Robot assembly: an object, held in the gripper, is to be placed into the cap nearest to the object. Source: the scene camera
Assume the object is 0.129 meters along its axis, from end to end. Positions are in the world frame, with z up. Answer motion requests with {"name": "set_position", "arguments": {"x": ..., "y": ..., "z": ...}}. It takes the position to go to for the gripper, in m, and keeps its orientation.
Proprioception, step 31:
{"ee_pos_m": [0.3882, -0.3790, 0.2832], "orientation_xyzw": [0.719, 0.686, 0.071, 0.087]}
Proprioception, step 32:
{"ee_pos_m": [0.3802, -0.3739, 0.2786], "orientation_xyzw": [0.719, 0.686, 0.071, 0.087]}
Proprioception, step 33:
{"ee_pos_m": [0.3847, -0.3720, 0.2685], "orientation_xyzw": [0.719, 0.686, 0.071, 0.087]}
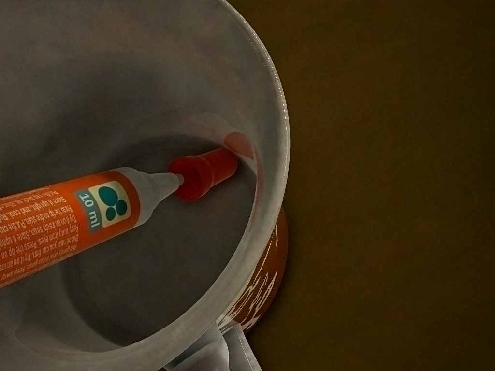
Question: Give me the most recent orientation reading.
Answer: [0.719, 0.686, 0.071, 0.087]
